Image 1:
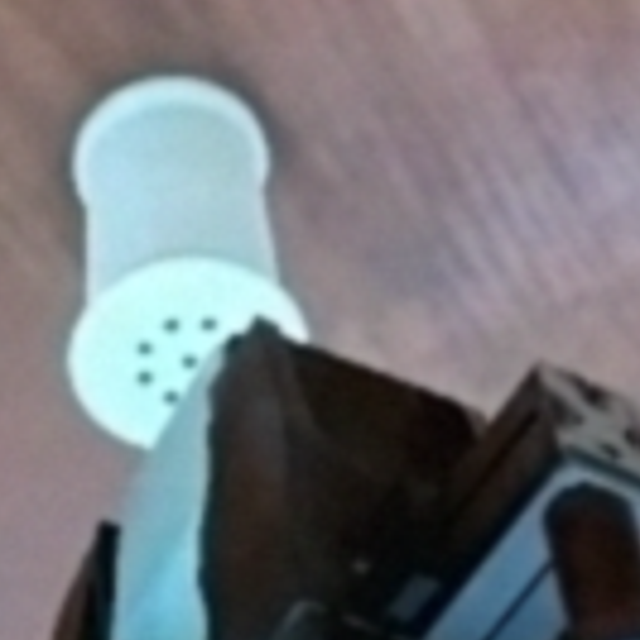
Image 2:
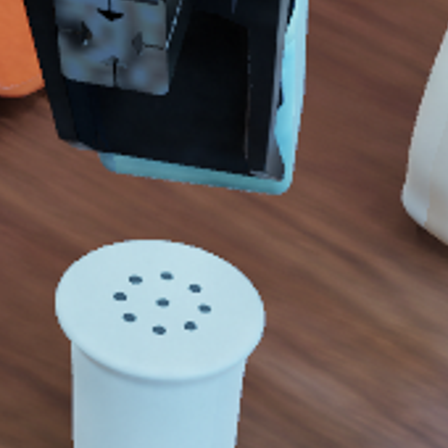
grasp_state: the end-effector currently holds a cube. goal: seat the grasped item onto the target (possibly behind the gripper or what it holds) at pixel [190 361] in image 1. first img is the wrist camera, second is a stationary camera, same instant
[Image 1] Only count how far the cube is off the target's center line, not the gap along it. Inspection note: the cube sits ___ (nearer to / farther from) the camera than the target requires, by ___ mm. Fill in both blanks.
Nearer to, 6 mm

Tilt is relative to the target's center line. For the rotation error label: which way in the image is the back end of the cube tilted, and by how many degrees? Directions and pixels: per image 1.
Left, 5°

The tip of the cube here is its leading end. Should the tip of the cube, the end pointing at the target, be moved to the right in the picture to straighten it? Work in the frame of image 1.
No

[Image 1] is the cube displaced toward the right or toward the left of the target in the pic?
toward the right

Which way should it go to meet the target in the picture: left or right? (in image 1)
Left
